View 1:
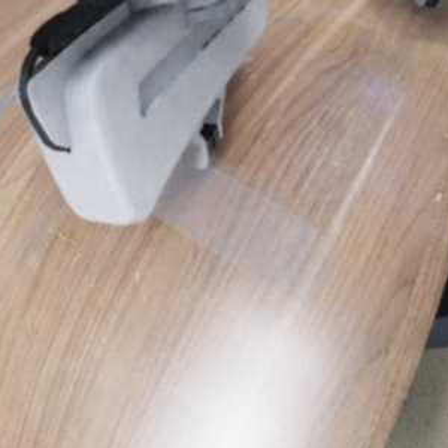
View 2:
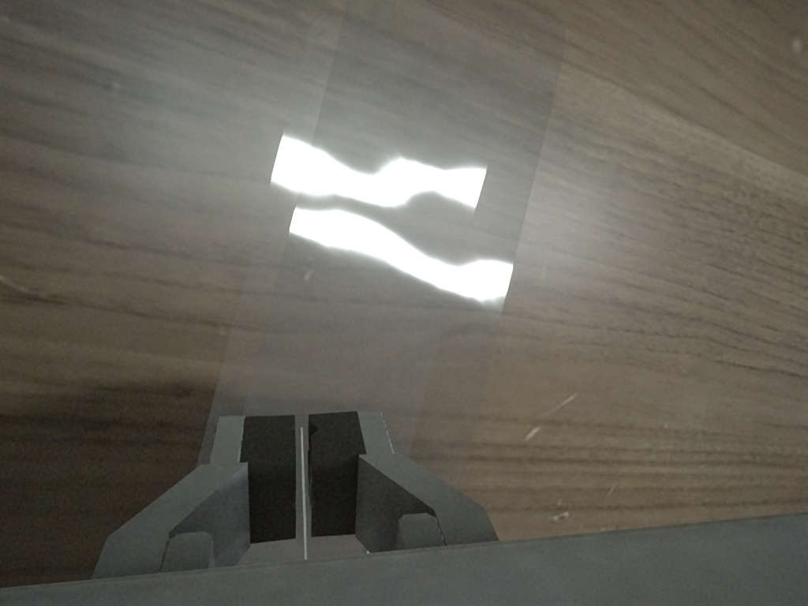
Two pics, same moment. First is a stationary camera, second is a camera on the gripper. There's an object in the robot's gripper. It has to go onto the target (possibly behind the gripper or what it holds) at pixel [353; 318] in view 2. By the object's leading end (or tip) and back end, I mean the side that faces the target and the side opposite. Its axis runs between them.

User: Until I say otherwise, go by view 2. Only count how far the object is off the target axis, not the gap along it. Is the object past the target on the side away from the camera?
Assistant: Yes

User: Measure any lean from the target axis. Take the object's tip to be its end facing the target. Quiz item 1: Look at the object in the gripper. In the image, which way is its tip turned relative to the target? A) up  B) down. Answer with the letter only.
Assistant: B

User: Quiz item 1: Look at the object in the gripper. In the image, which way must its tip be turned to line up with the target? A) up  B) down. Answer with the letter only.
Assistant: A

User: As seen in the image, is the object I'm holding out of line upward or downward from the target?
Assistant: upward

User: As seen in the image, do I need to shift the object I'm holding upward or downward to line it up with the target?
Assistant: downward
